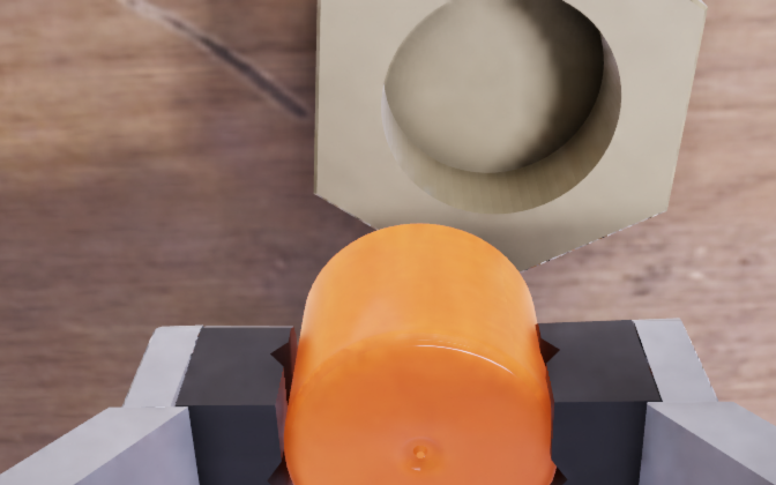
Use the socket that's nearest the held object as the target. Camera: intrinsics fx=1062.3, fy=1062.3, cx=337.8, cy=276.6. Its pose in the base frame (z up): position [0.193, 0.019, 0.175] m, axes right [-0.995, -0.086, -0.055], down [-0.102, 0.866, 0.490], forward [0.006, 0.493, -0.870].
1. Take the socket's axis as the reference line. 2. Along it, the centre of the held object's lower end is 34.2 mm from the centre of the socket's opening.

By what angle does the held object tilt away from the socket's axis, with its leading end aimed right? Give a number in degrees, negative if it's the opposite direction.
0
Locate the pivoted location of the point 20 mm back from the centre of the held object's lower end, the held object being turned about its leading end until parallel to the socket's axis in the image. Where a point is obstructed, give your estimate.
x=420, y=435
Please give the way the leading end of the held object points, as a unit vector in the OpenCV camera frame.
[0.06, -0.46, 0.89]
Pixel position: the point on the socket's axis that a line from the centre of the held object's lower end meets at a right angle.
x=524, y=218
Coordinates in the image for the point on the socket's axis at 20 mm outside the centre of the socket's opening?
x=513, y=165
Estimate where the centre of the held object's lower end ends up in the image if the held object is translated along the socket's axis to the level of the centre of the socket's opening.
x=416, y=200
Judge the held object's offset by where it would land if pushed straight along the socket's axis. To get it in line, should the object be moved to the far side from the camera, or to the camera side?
To the camera side, 12.5 mm.
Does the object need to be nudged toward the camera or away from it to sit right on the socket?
Toward it
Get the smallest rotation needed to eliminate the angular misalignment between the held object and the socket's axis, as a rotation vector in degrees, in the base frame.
[-2, 0, 0]
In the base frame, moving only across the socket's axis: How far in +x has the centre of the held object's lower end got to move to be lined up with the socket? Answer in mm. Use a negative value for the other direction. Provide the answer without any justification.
-9.6
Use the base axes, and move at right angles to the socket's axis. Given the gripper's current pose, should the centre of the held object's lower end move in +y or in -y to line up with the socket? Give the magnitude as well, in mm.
-y, 15.3 mm
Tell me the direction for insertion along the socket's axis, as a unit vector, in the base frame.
[0.00, 0.00, -1.00]
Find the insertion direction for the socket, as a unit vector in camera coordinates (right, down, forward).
[0.06, -0.49, 0.87]
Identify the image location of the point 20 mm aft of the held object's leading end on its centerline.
x=420, y=429
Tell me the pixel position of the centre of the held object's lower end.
x=418, y=327
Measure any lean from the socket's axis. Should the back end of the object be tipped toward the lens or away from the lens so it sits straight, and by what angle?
Away from the lens, 2°
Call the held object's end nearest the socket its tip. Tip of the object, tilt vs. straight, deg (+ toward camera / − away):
-2°
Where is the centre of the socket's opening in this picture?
x=500, y=107
